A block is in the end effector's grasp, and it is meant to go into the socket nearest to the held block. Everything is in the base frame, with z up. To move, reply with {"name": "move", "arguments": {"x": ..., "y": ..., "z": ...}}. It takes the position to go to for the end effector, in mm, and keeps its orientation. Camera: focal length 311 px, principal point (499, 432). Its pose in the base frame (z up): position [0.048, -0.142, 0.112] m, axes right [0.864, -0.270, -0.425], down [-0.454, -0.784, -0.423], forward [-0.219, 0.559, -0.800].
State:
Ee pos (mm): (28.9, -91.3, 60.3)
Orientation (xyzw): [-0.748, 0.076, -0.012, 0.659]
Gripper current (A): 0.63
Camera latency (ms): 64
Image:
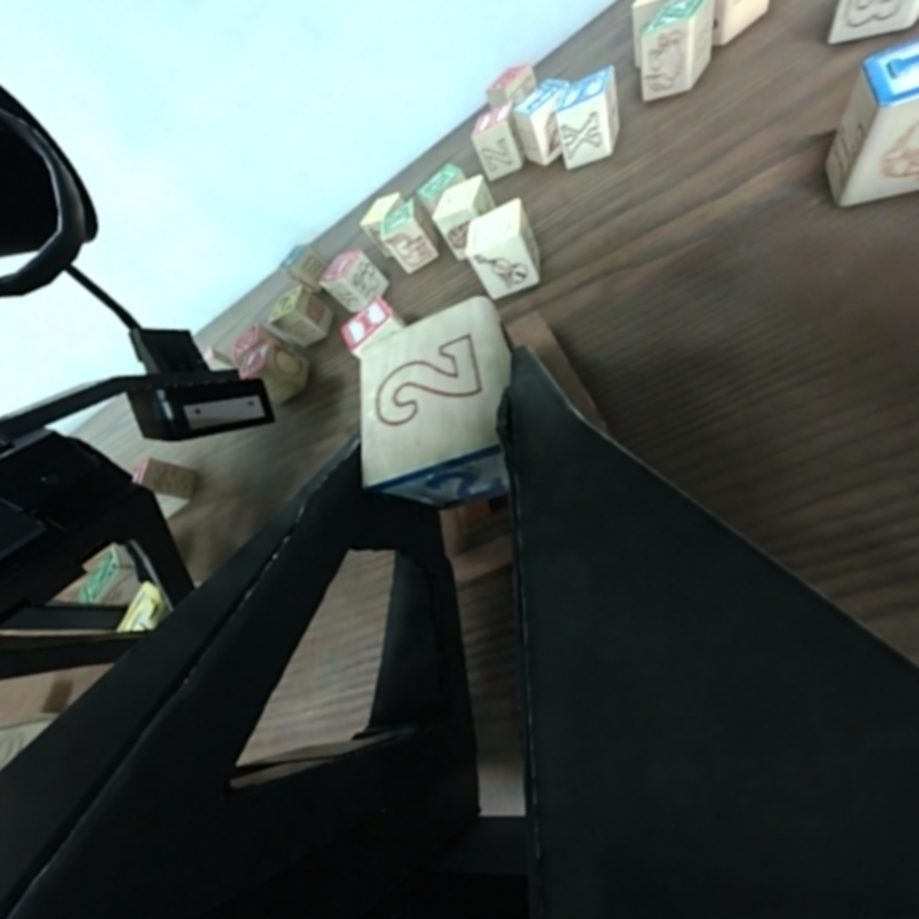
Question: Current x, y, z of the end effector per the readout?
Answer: (28.9, -91.3, 60.3)

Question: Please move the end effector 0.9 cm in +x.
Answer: {"name": "move", "arguments": {"x": 37.9, "y": -91.3, "z": 60.3}}
